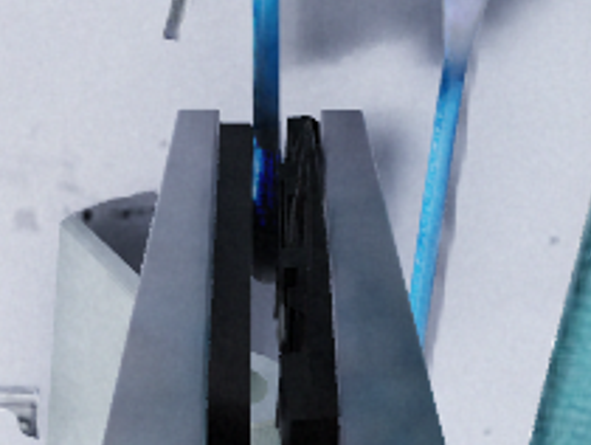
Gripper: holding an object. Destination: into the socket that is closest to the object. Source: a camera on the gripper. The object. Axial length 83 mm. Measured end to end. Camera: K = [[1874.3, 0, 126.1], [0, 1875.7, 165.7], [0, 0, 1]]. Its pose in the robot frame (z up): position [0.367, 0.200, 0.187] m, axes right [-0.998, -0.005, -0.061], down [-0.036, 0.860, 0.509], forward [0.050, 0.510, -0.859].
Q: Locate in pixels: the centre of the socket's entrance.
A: [235, 385]

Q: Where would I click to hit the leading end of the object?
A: [268, 280]

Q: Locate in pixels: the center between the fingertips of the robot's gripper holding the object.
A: [268, 211]

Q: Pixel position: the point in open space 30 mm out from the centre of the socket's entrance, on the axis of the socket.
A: [269, 115]

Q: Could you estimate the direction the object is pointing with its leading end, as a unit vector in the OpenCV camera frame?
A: [0.04, 0.88, 0.47]

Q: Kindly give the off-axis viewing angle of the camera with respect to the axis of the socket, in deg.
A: 53°

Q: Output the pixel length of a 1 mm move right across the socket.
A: 10.4

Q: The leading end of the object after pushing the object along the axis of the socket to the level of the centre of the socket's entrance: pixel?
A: [255, 377]

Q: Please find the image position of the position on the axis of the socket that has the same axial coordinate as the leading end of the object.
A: [248, 288]

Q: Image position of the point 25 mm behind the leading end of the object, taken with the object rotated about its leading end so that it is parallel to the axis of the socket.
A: [299, 44]

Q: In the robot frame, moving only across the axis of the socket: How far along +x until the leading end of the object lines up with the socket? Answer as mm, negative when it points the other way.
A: 2

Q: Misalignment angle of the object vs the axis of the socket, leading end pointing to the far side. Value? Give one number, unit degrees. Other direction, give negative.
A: -2

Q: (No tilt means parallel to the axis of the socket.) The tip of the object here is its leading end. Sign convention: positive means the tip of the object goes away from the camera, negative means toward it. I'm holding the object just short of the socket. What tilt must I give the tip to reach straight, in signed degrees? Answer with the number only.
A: 2

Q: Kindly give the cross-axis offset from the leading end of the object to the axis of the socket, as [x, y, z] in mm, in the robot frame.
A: [1.9, -0.1, 1.5]

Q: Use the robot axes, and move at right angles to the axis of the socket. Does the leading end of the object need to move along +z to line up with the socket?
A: Yes

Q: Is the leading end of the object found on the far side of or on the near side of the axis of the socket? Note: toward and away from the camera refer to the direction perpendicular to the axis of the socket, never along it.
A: Far side

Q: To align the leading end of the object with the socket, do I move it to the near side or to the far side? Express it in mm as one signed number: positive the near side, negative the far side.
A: 2

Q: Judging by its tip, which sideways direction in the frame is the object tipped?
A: Right

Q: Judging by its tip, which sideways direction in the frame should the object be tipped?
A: Left

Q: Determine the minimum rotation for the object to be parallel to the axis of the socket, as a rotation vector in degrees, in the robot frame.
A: [-3, 0, -6]
